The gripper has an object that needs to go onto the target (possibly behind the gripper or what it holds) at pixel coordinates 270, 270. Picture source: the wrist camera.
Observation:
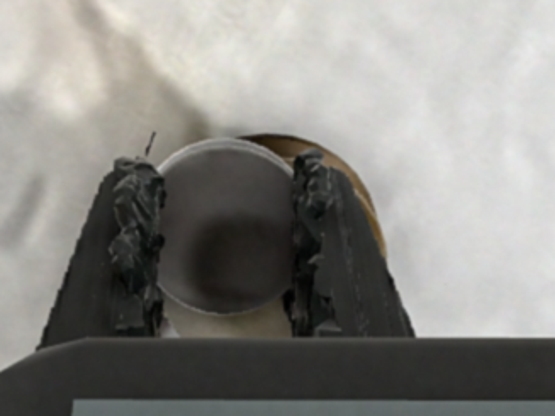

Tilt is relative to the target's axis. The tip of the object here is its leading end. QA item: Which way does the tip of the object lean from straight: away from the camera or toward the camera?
The tip leans 5.1° away from the camera.

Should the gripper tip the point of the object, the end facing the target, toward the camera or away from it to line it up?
Toward the camera

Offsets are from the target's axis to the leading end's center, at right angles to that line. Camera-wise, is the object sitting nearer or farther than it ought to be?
nearer

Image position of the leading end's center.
[224, 221]

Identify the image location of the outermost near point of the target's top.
[259, 159]

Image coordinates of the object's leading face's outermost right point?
[310, 212]

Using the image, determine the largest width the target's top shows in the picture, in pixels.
234

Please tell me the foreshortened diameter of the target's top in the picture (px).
215

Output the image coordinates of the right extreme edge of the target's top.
[389, 258]

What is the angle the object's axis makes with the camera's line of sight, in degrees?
16.2

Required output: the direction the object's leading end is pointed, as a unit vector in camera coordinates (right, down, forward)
[0.04, -0.24, 0.97]

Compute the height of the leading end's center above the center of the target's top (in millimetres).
1.3

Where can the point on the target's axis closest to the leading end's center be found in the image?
[271, 275]

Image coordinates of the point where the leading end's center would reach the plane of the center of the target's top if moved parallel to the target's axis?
[223, 216]
